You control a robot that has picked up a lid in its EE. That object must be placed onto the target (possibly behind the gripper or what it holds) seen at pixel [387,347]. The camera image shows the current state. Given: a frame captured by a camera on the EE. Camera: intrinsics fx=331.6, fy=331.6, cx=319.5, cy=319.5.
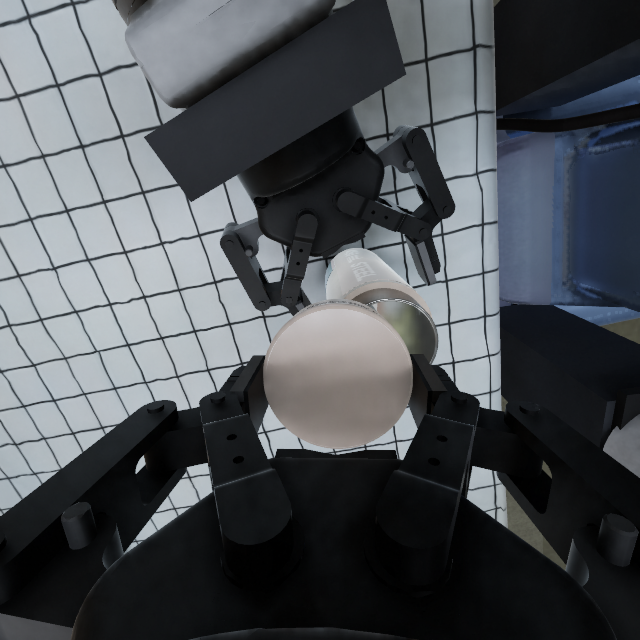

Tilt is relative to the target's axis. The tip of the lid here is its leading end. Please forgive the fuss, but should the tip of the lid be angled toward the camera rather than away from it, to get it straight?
Yes
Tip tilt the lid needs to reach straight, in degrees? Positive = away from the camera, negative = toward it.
-12°
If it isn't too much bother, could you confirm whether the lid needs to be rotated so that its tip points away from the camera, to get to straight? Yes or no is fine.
No
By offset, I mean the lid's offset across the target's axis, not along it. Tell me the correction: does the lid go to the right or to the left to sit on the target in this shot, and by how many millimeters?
To the right, 26.9 millimeters
